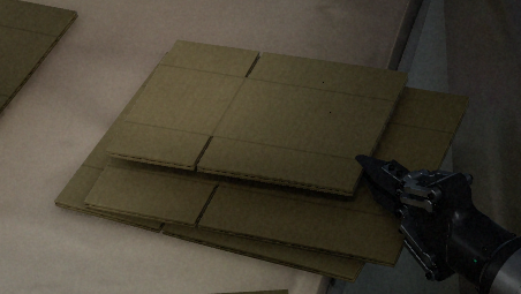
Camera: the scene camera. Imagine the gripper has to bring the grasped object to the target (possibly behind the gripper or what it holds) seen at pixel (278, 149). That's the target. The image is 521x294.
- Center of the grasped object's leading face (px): (260,117)
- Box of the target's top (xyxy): [81, 49, 471, 262]
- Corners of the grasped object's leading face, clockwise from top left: (176,44), (409,79), (353,198), (105,156)
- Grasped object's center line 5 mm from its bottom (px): (260,112)
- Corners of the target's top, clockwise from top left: (176,49), (471,96), (394,262), (81,203)
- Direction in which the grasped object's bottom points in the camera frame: [0.04, 0.83, 0.55]
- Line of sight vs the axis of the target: 50°
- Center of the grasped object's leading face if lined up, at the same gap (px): (276,126)
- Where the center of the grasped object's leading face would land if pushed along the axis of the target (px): (263,140)
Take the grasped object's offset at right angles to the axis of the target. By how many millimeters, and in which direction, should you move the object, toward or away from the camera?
14.0 mm toward the camera
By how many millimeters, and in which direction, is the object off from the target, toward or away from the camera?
14.0 mm away from the camera
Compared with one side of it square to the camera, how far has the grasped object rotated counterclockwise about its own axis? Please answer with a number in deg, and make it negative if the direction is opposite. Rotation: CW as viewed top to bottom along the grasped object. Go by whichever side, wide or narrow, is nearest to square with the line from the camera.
-18
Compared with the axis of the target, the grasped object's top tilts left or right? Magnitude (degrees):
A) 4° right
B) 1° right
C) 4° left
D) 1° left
A
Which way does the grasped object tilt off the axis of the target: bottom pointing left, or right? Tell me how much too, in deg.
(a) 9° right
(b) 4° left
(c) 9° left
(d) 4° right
b
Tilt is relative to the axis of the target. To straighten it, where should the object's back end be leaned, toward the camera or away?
It should be leaned toward the camera.
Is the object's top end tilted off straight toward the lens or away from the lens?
Away from the lens, 5 degrees.
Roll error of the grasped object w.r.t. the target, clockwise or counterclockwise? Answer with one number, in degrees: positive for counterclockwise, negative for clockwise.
3
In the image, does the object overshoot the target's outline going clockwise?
No.
